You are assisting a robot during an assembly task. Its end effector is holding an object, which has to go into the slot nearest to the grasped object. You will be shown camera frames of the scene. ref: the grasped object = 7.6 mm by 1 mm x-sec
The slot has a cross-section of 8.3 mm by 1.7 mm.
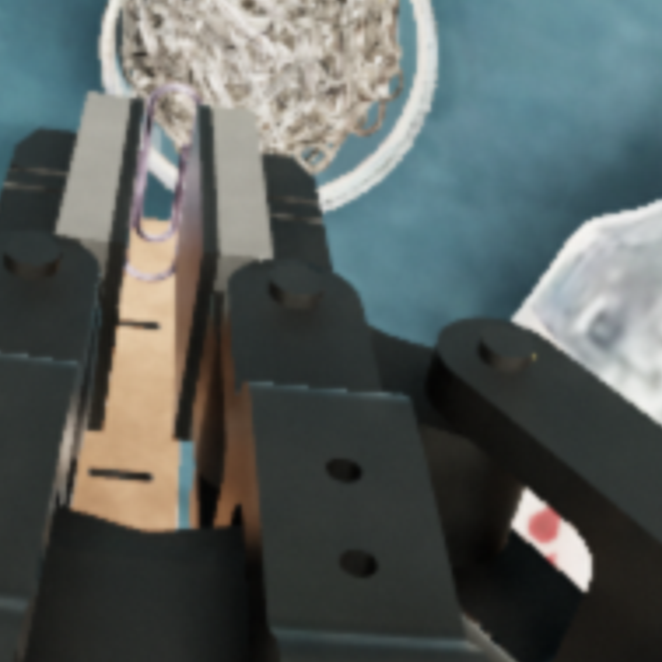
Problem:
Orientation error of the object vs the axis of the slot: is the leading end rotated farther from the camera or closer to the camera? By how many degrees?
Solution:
0.6° farther

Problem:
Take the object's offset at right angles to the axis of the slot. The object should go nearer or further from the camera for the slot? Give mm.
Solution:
Nearer, 5 mm.

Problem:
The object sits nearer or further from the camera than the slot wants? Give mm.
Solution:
Further, 5 mm.

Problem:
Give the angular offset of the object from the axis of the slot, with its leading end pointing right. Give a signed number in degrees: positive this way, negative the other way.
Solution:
-0.9

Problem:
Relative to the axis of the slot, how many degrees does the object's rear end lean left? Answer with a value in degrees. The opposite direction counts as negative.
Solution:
-0.9
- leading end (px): (147, 281)
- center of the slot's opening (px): (120, 474)
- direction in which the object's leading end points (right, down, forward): [-0.04, 0.80, 0.60]

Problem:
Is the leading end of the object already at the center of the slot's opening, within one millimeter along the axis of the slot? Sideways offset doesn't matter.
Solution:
no
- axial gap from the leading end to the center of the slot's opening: 0.030 m
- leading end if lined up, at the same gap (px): (141, 304)
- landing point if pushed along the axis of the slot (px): (127, 450)
